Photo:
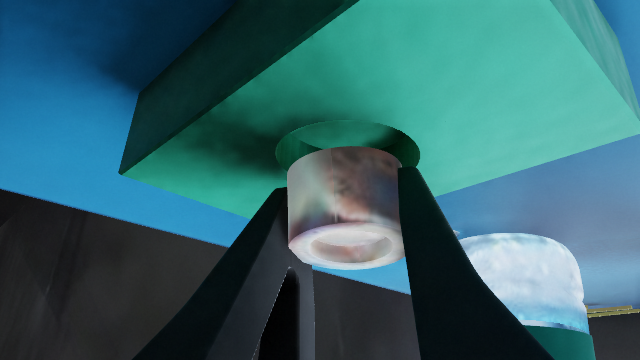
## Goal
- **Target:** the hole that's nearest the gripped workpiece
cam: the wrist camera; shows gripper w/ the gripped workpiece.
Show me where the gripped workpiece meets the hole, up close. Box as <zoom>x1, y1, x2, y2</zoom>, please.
<zoom>190, 60, 450, 320</zoom>
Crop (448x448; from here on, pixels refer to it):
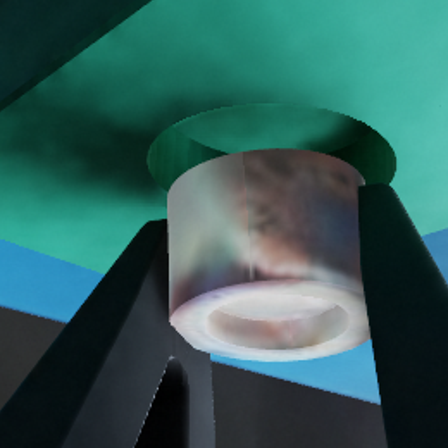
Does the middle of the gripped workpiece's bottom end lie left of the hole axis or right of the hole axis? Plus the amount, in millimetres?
left, 0.4 mm
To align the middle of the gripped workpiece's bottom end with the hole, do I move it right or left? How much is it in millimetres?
right, 0.4 mm
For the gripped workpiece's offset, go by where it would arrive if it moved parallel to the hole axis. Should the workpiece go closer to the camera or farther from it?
Closer
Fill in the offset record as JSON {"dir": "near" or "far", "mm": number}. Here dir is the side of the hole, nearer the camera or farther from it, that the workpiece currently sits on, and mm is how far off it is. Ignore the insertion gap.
{"dir": "far", "mm": 0.9}
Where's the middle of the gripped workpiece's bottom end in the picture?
(266, 198)
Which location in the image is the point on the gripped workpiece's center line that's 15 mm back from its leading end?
(274, 328)
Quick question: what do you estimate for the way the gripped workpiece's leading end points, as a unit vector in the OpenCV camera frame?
[-0.03, -0.89, 0.46]
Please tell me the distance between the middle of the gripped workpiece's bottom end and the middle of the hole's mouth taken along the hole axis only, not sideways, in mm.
3.1 mm
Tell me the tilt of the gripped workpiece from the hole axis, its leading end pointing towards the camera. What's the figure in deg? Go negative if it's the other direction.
-1
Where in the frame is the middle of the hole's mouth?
(270, 170)
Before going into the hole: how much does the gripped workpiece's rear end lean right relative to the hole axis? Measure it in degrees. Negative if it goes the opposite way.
5
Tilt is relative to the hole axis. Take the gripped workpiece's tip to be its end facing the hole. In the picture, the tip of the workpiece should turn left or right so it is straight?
right
